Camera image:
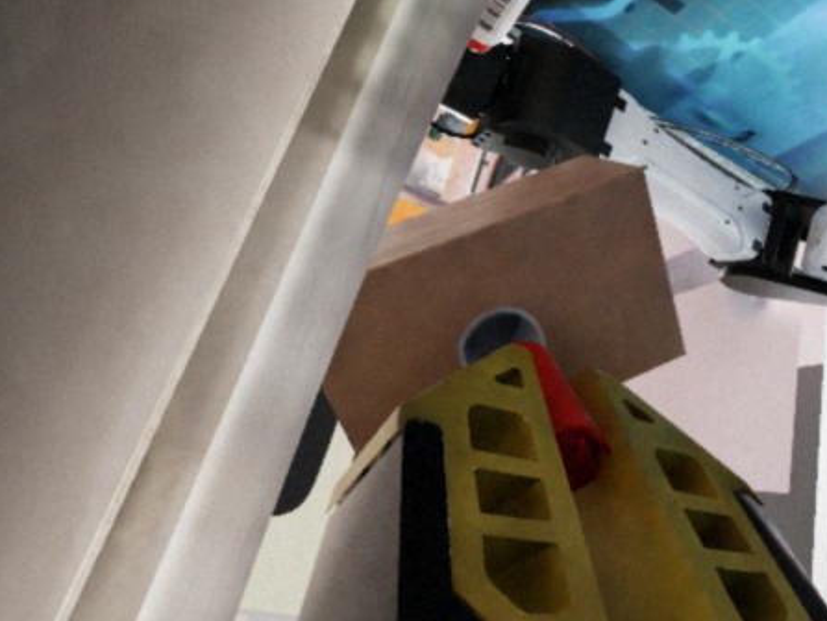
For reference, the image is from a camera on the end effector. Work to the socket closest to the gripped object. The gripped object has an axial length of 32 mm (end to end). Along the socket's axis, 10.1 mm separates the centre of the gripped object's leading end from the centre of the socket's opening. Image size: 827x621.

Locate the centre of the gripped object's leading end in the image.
(519, 371)

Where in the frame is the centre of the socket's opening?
(503, 348)

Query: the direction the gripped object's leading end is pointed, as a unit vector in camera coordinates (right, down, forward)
[-0.30, -0.38, 0.88]

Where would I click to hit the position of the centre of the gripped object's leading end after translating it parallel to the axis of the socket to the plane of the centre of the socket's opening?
(508, 354)

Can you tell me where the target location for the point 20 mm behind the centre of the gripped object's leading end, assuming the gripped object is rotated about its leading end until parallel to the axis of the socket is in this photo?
(546, 414)

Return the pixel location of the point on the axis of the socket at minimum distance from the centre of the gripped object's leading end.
(513, 365)

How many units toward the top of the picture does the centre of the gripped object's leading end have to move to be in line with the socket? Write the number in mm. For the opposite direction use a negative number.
1.8

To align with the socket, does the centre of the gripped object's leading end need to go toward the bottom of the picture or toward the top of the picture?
up

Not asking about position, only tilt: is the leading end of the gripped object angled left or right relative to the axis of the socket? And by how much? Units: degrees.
right, 1°

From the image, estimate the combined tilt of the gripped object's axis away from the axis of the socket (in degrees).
6°
